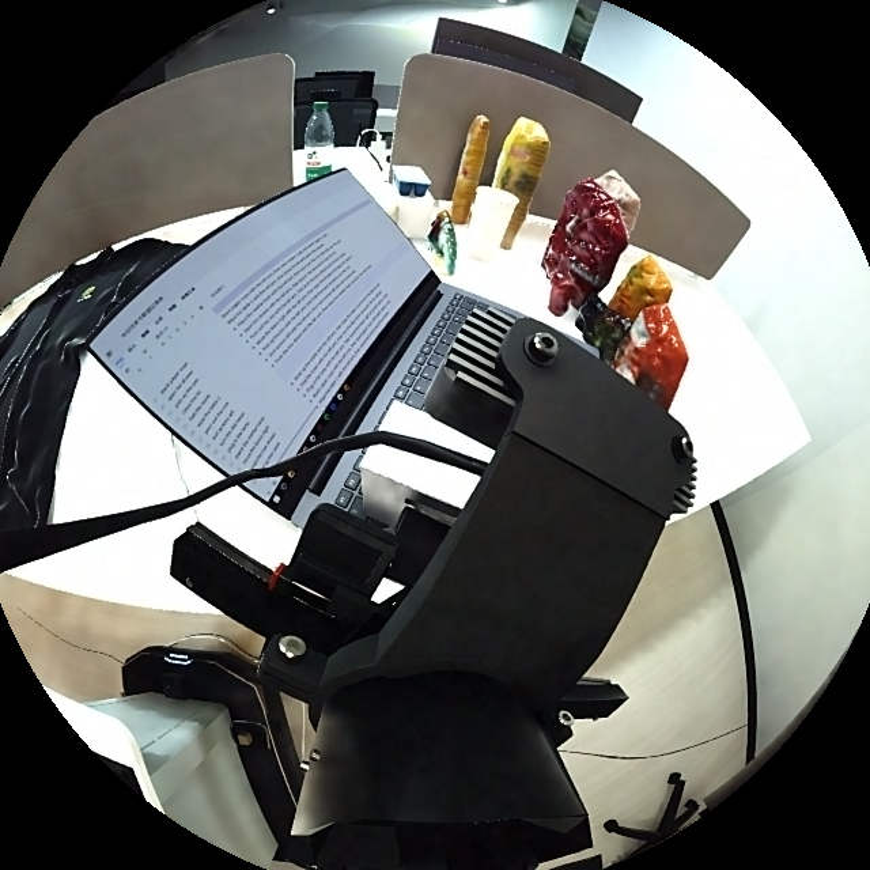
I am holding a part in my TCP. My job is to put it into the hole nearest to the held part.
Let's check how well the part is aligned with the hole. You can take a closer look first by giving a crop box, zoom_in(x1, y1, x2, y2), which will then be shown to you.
zoom_in(360, 480, 500, 620)
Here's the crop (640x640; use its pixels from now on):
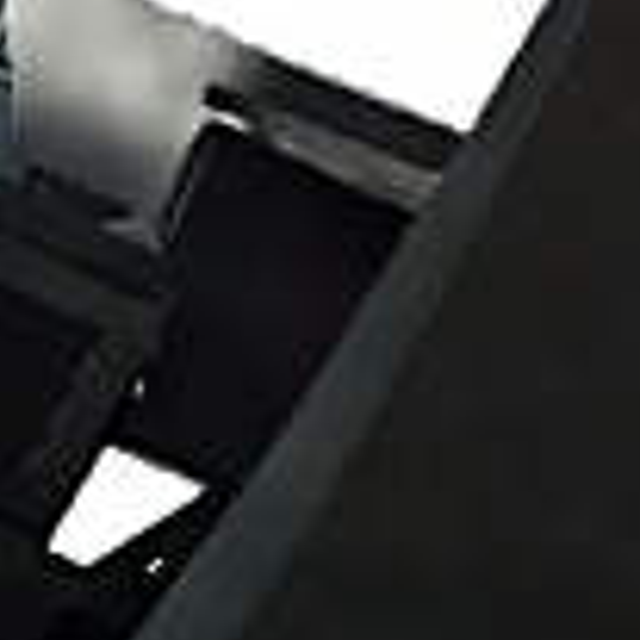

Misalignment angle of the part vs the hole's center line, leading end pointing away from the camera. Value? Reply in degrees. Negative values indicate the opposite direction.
6.8

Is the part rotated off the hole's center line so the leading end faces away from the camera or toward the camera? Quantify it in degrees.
6.8 degrees away

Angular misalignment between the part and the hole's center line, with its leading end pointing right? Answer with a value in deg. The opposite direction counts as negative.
-0.7

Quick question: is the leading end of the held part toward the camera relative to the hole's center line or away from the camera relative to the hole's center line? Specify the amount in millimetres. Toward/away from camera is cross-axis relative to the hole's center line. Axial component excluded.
Can't tell exactly from this view: somewhere between 1.0 mm toward and 9.0 mm away. I'd look again from closer, or from another side.

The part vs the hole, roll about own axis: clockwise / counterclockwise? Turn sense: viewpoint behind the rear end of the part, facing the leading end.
Clockwise

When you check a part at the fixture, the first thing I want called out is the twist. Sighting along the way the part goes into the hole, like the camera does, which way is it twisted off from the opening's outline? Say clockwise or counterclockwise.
clockwise

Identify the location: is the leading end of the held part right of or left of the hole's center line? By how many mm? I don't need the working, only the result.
0.1 mm left

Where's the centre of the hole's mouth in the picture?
(355, 155)

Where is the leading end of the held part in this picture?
(340, 190)

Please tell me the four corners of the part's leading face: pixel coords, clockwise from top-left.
(210, 111), (491, 244), (460, 261), (190, 134)

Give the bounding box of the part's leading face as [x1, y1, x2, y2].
[190, 111, 491, 261]

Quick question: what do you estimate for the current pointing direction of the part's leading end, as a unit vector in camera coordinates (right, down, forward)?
[0.31, -0.73, 0.61]

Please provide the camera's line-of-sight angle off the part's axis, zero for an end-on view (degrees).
66.8

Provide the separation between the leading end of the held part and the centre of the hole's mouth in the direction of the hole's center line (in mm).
3.5

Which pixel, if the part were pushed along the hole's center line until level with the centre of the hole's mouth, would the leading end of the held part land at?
(350, 165)

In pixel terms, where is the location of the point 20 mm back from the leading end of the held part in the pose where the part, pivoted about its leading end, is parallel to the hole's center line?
(282, 341)

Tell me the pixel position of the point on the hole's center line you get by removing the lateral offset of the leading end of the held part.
(345, 181)
